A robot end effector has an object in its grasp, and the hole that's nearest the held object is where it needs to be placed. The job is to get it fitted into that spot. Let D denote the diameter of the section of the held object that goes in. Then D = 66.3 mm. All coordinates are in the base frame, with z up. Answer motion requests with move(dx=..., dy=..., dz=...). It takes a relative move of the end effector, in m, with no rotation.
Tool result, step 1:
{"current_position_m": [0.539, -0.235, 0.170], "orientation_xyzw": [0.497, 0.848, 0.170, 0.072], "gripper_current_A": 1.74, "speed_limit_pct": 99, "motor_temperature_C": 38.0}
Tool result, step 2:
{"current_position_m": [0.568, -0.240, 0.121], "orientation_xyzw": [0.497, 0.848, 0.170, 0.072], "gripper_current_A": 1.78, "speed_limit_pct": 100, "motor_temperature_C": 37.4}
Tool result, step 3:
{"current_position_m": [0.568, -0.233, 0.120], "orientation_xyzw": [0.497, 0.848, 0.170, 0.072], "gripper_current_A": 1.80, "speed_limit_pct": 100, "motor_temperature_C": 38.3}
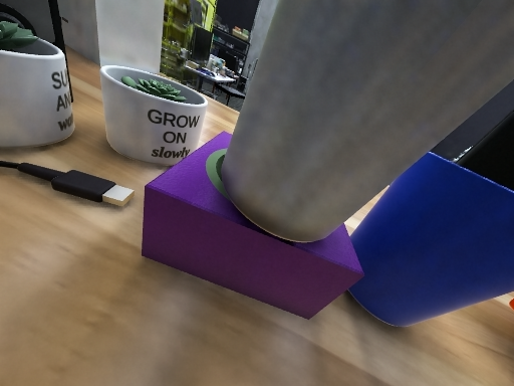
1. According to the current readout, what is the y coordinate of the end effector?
-0.233
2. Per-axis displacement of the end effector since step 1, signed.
[0.029, 0.002, -0.050]
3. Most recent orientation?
[0.497, 0.848, 0.170, 0.072]
